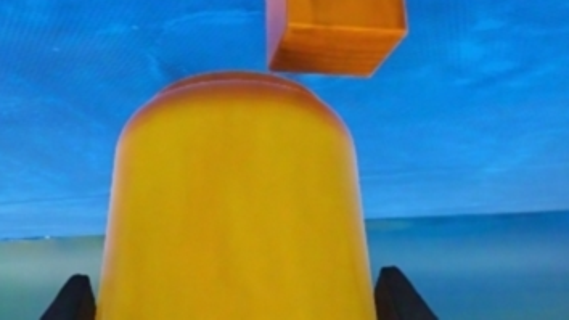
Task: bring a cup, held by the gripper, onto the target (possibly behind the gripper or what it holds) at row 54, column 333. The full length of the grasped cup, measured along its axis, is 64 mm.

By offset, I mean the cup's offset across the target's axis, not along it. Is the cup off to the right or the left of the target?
It's off to the left.
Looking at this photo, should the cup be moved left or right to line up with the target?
It should be moved right.
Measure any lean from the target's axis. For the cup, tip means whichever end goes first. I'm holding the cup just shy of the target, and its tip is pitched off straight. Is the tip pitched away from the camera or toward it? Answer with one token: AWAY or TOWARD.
AWAY
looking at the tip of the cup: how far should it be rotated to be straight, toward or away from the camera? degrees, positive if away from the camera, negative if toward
-9°
